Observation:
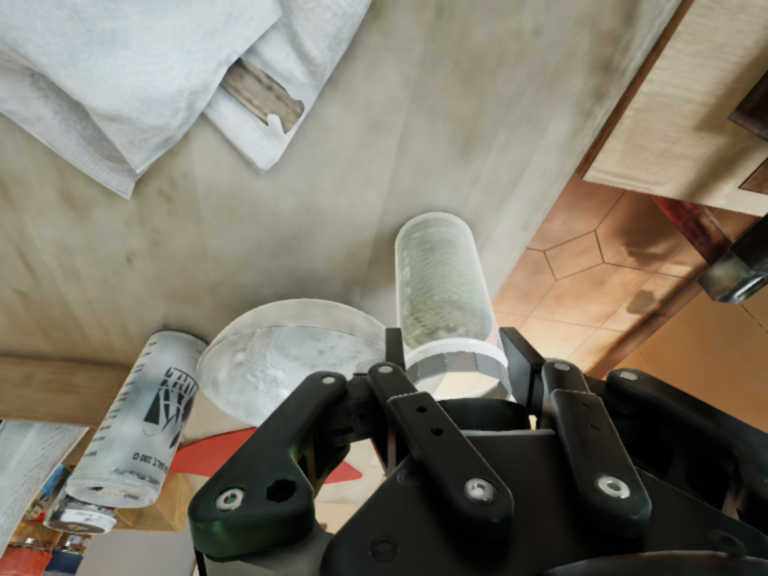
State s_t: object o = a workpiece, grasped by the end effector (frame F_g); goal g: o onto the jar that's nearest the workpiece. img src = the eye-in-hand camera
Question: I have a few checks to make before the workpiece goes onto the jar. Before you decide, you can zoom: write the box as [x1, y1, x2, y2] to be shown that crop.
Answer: [370, 330, 560, 520]
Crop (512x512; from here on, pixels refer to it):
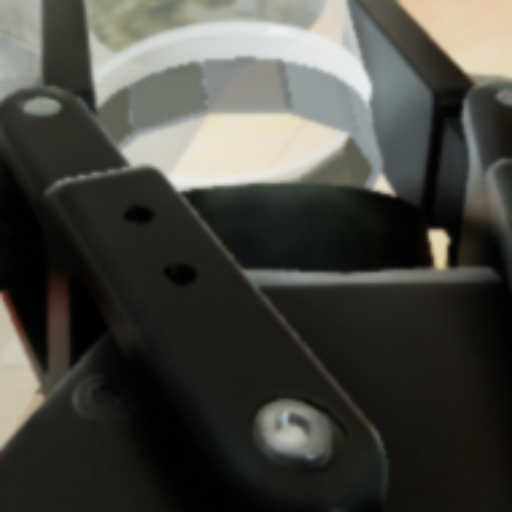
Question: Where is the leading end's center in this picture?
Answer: (243, 233)
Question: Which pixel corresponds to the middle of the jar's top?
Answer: (231, 186)
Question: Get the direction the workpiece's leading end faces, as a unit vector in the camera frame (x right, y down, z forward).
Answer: [-0.01, -0.84, 0.55]
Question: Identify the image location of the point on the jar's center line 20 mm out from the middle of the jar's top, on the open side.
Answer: (251, 320)
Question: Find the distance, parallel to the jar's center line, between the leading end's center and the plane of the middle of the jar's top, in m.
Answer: 0.0078 m
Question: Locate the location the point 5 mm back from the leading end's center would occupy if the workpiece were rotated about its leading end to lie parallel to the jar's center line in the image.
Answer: (248, 267)
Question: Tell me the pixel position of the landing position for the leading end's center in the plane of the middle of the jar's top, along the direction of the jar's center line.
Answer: (235, 184)
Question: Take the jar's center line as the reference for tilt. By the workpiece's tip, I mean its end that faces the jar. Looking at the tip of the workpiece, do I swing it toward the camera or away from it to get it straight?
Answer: Away
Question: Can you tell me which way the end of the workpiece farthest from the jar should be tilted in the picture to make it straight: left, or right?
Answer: Right
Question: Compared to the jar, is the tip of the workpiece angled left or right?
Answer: Right.
